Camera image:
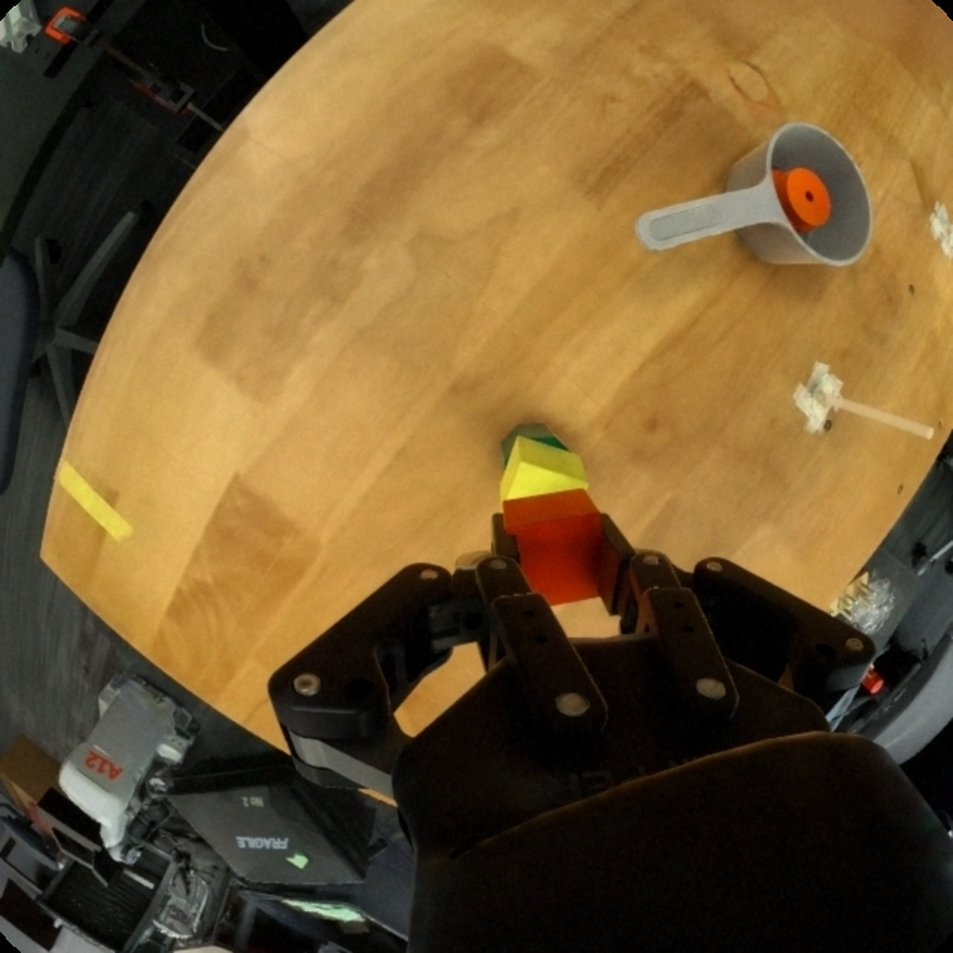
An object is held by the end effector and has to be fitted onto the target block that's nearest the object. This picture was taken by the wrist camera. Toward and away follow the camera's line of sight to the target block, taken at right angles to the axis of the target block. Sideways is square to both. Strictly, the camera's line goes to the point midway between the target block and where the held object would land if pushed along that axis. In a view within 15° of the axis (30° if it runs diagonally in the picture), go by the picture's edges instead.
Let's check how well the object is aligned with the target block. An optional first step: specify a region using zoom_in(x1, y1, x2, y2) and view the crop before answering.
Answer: zoom_in(430, 420, 630, 620)
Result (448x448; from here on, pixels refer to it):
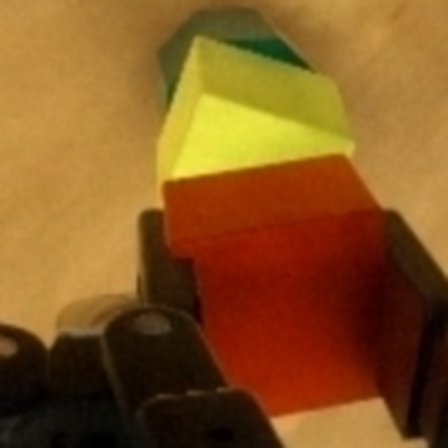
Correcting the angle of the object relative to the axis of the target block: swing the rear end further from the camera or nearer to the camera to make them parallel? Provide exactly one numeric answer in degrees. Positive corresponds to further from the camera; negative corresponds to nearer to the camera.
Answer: +1
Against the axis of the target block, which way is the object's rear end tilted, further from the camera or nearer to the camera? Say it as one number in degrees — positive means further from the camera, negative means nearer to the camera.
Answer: -1
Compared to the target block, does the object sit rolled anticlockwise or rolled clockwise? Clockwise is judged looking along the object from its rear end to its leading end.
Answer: anticlockwise
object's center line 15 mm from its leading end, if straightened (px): (279, 288)
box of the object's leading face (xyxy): [158, 149, 359, 344]
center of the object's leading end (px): (264, 250)
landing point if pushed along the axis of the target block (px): (238, 186)
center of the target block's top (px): (256, 180)
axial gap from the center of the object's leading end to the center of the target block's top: 31.6 mm
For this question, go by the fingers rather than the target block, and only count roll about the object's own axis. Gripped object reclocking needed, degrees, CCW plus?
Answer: -9°
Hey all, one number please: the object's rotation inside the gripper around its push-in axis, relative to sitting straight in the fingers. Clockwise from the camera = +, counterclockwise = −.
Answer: -9°
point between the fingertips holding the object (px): (266, 261)
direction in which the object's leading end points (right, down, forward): [-0.02, -0.28, 0.96]
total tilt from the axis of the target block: 1°
